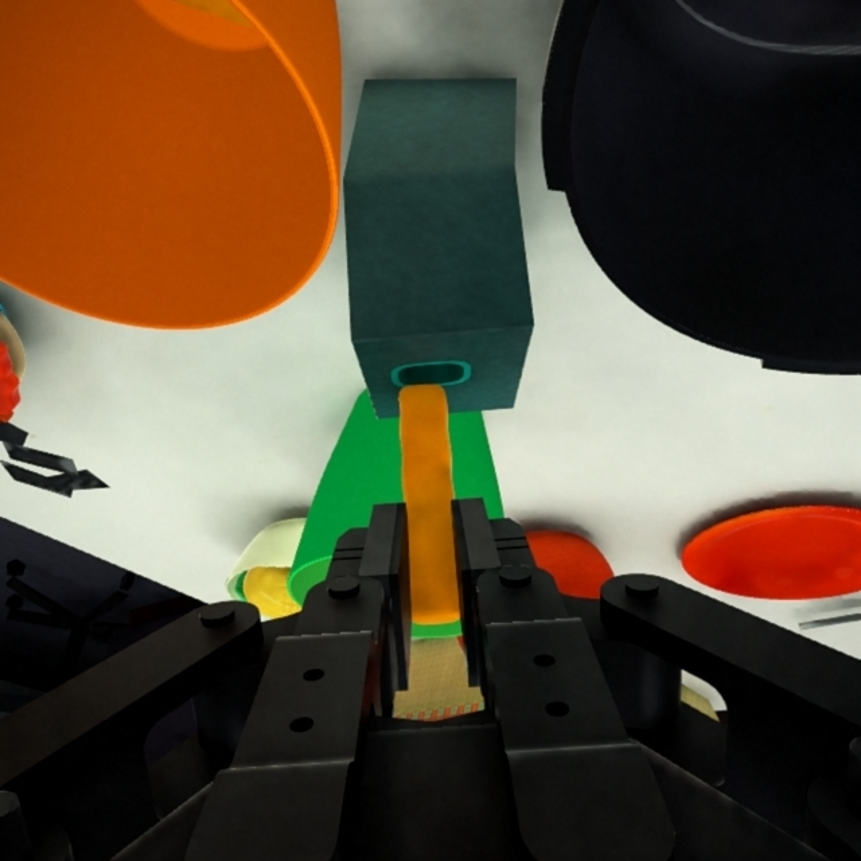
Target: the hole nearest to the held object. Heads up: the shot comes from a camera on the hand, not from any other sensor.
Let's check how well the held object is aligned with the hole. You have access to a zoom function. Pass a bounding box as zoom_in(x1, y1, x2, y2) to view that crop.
zoom_in(320, 310, 560, 550)
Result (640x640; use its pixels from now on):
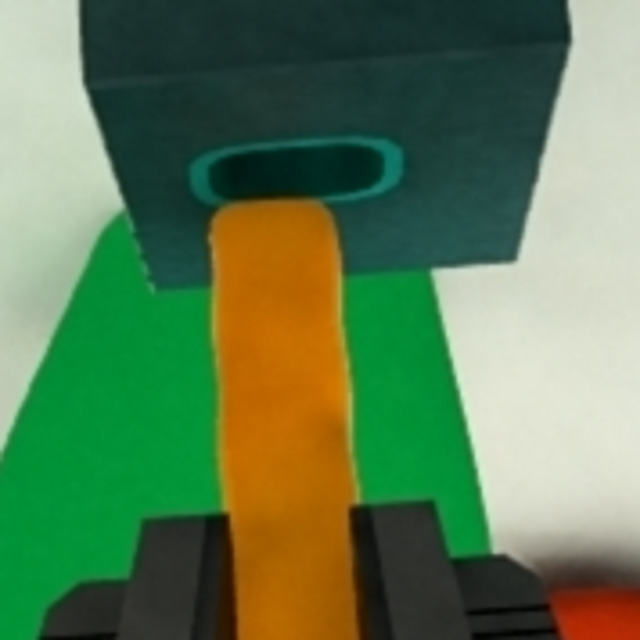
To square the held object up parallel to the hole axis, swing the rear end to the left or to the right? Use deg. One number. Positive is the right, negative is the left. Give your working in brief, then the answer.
Leading end at (271, 220)
30 mm back along its center line: (290, 526)
If it were straight, that would be at (296, 548)
The difference has a component of 4.1 px to the left
At about 11.85 px/mm, that's 4.1 / 11.85 = 0.3 mm
Its rear end leans asin(0.3 / 30) = 1° that way, so its leading end points to the right
So: +1
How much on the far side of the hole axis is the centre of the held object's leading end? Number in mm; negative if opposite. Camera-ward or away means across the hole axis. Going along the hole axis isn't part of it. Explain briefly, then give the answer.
Leading end at (271, 220), hole at (296, 173)
Gap along the axis ≈ 2.5 mm
Pushed straight in, it lands at (269, 194)
Its miss has a component of 18.5 px further from the camera
Scale that way ≈ 3.82 px/mm
Offset = 18.5 / 3.82 = 4.8 mm
So: +4.8
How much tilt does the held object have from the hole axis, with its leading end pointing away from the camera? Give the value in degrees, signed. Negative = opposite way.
+13
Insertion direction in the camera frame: [-0.07, -0.96, 0.28]
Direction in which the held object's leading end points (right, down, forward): [-0.06, -0.88, 0.48]
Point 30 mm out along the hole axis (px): (323, 507)
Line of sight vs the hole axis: 70°
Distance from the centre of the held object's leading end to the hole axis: 5.4 mm
